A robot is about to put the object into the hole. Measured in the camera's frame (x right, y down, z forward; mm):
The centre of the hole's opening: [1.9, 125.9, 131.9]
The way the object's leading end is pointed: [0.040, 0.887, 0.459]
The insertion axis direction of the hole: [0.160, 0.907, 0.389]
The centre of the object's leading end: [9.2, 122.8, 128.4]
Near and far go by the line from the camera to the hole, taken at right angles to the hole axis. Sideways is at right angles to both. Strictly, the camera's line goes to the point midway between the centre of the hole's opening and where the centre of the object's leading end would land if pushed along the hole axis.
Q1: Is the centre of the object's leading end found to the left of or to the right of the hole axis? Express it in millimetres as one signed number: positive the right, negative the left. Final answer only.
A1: 7.0

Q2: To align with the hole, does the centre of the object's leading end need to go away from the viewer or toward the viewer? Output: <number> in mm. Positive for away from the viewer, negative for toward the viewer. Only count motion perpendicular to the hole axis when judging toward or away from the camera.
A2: 4.2

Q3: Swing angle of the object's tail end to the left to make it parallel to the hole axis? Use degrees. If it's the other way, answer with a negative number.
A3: 5

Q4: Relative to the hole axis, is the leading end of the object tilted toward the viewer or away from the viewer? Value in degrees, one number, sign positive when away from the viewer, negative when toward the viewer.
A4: 6
